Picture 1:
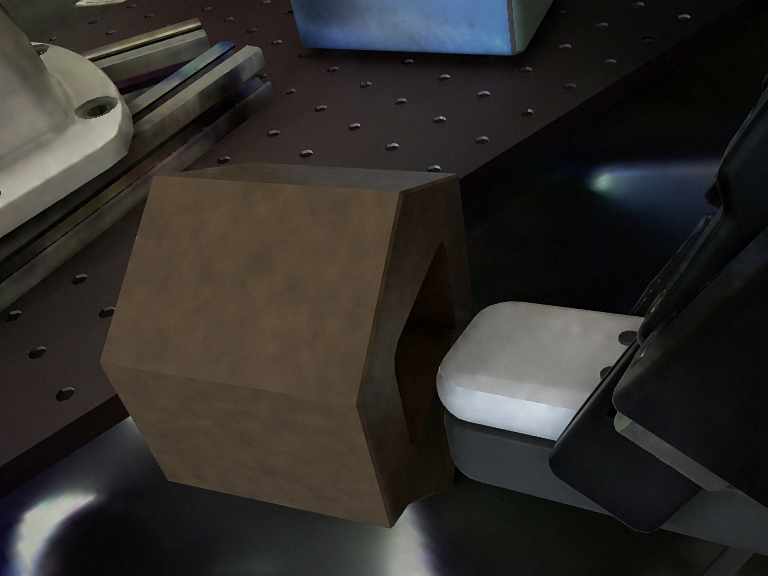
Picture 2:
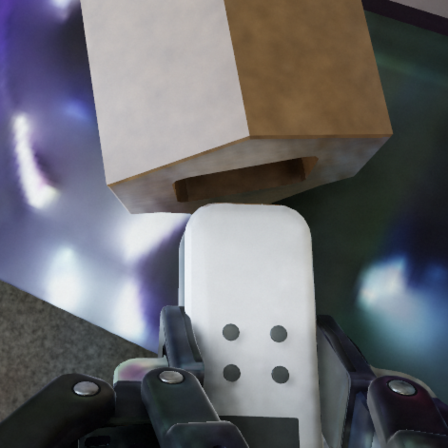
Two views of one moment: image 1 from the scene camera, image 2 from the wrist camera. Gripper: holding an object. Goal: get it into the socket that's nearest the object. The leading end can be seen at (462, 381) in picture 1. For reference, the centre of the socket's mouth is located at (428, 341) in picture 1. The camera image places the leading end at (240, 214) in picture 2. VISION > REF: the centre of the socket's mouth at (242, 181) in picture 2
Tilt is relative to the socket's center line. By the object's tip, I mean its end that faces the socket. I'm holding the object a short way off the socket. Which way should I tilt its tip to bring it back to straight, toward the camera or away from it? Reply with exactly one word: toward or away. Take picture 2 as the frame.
toward

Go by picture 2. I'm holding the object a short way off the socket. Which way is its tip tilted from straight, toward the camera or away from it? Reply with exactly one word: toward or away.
away

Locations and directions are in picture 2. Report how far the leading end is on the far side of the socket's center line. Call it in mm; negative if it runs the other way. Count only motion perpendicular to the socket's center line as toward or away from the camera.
10.2

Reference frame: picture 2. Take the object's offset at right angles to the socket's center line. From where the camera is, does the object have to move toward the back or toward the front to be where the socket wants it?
front

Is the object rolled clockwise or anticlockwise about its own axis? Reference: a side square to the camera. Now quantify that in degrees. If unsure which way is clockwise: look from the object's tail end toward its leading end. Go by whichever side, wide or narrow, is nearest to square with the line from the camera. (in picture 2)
Clockwise, 11°

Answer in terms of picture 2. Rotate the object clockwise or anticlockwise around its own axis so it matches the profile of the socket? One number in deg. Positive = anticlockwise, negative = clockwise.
9
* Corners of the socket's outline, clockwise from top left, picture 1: (443, 232), (456, 329), (412, 453), (391, 356)
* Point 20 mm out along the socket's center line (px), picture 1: (519, 353)
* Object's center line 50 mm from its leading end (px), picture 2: (245, 392)
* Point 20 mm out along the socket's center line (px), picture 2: (255, 252)
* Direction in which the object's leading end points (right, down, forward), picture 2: [0.03, -0.96, 0.29]
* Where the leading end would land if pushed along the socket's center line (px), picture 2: (236, 190)
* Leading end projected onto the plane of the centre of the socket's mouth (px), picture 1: (432, 377)

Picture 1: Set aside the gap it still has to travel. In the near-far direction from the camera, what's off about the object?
It's too far from the camera.

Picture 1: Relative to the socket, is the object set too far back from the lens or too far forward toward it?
Too far back from the lens, 6.9 mm.
